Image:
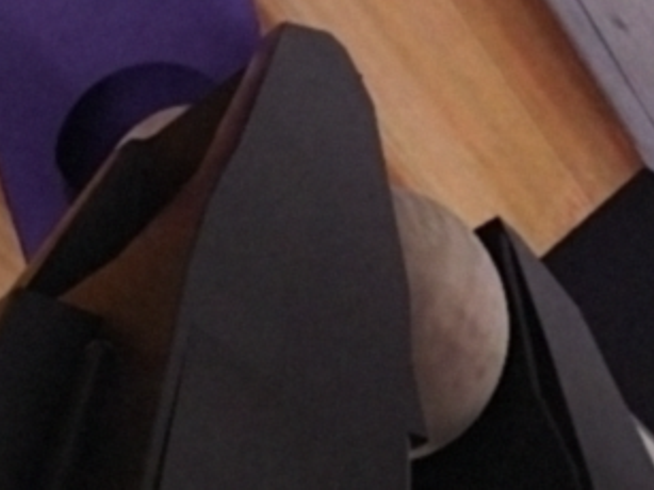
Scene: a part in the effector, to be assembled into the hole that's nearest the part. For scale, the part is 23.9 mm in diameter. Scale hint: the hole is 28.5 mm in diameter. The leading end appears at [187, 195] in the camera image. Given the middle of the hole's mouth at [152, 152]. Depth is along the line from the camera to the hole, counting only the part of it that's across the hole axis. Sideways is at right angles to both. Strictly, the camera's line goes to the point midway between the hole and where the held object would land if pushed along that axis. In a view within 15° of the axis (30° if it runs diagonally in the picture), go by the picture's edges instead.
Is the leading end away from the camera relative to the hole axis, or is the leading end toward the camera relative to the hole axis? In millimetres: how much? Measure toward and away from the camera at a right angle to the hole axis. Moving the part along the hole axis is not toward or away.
toward, 0.5 mm
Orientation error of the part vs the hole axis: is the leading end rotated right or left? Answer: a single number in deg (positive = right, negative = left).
-10
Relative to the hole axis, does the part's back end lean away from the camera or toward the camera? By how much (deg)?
toward, 10°
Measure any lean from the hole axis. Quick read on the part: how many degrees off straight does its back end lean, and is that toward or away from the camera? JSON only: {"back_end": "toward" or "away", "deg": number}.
{"back_end": "toward", "deg": 10}
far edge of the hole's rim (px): [187, 227]
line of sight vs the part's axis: 21°
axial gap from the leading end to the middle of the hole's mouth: 18.1 mm
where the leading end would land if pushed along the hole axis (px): [162, 143]
